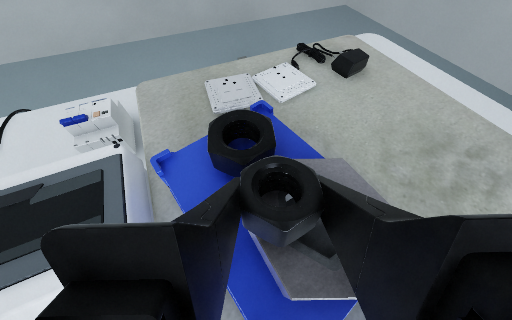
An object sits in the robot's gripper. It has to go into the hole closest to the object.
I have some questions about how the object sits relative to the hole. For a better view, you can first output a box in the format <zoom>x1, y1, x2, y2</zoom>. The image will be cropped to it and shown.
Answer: <zoom>150, 30, 440, 320</zoom>
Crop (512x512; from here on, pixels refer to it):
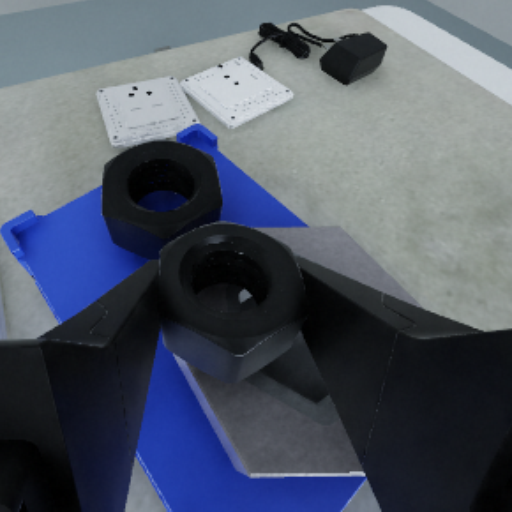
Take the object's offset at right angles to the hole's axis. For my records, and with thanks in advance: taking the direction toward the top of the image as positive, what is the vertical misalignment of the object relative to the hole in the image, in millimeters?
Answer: +2.3 mm
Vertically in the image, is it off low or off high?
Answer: High
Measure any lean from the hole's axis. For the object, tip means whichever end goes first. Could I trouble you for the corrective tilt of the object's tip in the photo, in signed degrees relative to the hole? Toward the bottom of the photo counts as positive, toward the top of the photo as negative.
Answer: -9°
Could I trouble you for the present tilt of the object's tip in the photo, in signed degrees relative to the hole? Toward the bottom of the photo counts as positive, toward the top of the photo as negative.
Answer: +9°
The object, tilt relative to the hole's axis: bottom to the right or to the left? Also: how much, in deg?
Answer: 1 degree right
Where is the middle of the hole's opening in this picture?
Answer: (304, 326)
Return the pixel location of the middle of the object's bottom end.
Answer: (223, 316)
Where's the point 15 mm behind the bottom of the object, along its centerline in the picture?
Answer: (227, 294)
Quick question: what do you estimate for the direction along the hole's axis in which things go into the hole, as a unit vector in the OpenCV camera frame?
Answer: [-0.01, 0.55, 0.84]
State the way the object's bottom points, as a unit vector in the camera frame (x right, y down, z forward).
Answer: [0.02, 0.67, 0.74]
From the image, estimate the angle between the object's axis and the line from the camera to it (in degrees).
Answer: 28
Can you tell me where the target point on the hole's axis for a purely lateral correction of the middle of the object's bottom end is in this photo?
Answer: (308, 322)
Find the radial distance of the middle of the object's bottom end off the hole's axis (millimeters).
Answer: 29.4
